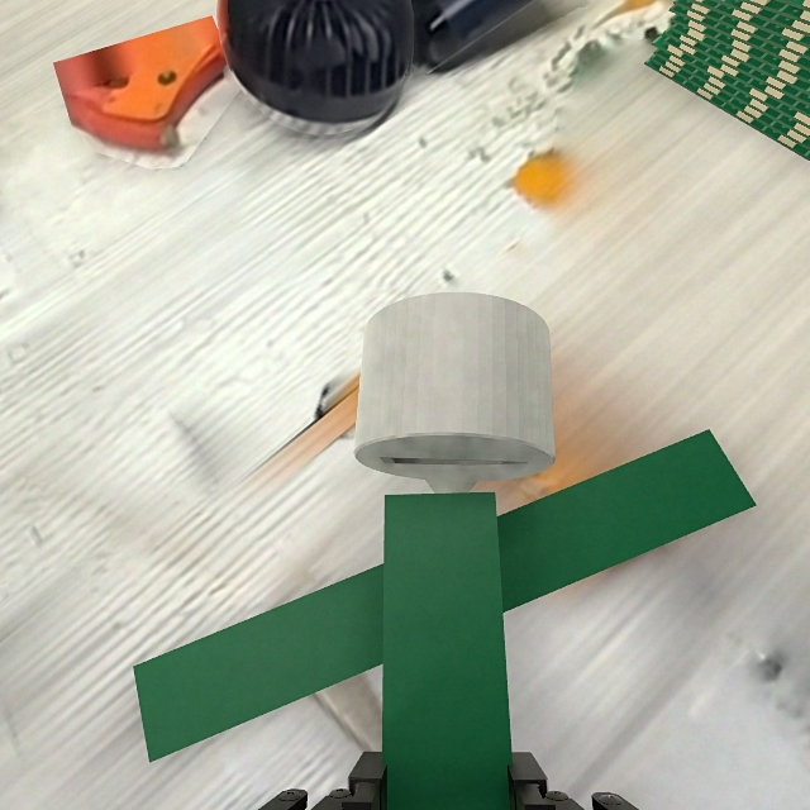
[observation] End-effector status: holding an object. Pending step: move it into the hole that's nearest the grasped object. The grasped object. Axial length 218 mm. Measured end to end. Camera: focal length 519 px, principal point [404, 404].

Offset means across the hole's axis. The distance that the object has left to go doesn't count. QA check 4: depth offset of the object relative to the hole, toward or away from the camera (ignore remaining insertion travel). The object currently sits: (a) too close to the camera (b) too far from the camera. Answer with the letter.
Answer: b
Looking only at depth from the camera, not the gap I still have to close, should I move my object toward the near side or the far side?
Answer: Toward the near side.
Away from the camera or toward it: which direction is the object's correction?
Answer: Toward the camera.
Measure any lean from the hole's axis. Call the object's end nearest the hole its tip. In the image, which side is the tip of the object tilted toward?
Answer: Left
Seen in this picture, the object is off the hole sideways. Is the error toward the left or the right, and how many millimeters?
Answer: Toward the left, 3.3 mm
